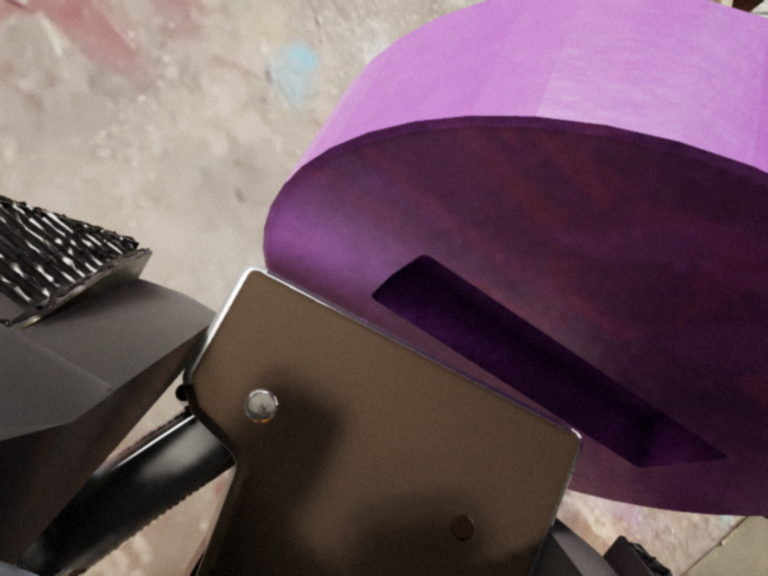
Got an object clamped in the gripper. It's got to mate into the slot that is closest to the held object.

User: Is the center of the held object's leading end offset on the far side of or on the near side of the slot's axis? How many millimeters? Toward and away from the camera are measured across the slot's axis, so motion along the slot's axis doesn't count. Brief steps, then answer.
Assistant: Leading end at (411, 351), slot at (545, 375)
Gap along the axis ≈ 8.1 mm
Pushed straight in, it lands at (424, 321)
Its miss has a component of 8.6 px to the near side
Scale that way ≈ 2.13 px/mm
Offset = 8.6 / 2.13 = 4.0 mm
=> Near side, 4.0 mm
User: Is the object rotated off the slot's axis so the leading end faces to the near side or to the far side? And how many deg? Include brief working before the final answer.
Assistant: If it were straight, the object would be seen about 64° from end-on
It's seen about 74° from end-on
Its rear end leans 74 - 64 = 10° to the far side, so its leading end points to the near side
=> Near side, 10 degrees
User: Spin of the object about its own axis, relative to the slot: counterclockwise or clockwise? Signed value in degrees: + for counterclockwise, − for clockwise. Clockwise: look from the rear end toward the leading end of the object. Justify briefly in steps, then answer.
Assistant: Across its leading end, its midline runs from (260, 272) to (551, 424)
Matched to the slot, that would run from (262, 268) to (543, 424)
So it's rolled about 5° counterclockwise
=> 5
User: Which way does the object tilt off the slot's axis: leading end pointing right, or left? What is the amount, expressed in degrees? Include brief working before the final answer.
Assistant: Leading end at (411, 351)
30 mm back along its center line: (354, 483)
If it were straight, that would be at (356, 480)
The difference has a component of 3.0 px left
At about 5.05 px/mm, that's 3.0 / 5.05 = 0.6 mm
Its rear end leans asin(0.6 / 30) = 1° that way, so its leading end points right
=> Right, 1 degree
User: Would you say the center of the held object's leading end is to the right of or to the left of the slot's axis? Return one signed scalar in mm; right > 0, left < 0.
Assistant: -29.0
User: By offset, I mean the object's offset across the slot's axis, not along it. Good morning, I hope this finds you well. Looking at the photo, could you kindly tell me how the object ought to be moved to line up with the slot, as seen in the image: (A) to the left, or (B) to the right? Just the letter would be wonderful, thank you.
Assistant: B
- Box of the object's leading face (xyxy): [256, 259, 576, 425]
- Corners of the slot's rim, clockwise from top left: (367, 295), (422, 251), (731, 458), (638, 468)
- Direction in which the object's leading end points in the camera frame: [0.40, -0.85, 0.35]
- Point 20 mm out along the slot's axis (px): (521, 458)
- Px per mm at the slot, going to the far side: 2.2
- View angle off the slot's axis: 62 degrees
